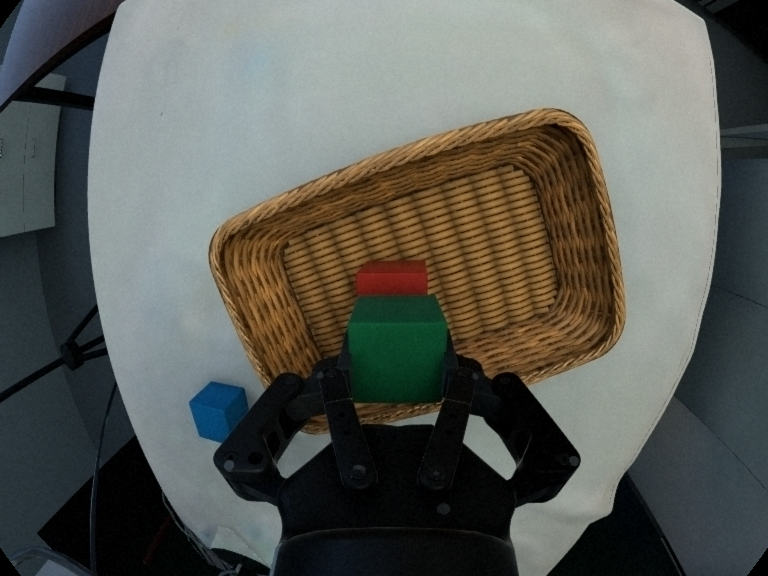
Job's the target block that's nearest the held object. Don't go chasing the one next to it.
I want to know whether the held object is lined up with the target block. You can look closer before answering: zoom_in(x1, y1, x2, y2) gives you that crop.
zoom_in(300, 210, 490, 400)
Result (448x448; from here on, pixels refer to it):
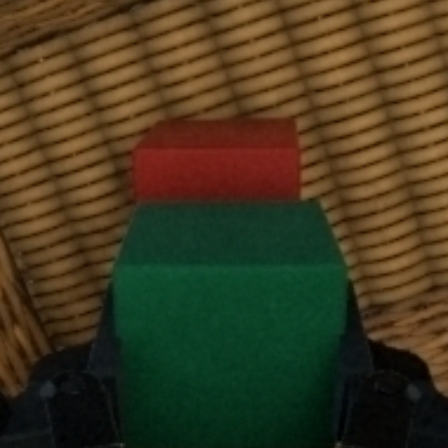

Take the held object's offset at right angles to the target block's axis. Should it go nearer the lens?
Yes

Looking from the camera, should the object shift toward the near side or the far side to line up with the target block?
Near side

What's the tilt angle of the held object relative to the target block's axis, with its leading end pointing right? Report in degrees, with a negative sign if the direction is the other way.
-3

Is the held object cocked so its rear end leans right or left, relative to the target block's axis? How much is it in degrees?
right, 3°

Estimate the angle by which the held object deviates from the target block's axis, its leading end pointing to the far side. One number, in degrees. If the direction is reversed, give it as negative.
1

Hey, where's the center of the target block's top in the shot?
(217,229)

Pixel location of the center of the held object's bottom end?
(229,283)

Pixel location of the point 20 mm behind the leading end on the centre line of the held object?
(229,312)

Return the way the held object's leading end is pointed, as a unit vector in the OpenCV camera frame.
[0.04, -0.26, 0.97]

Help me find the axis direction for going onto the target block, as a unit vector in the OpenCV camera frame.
[0.10, -0.26, 0.96]

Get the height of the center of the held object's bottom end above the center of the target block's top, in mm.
15.7 mm

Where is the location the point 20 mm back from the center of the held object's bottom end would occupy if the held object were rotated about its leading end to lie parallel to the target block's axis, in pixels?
(224,312)

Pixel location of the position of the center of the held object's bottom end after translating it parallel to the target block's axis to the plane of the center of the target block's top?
(232,263)

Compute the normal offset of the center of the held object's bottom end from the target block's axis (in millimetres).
11.5 mm
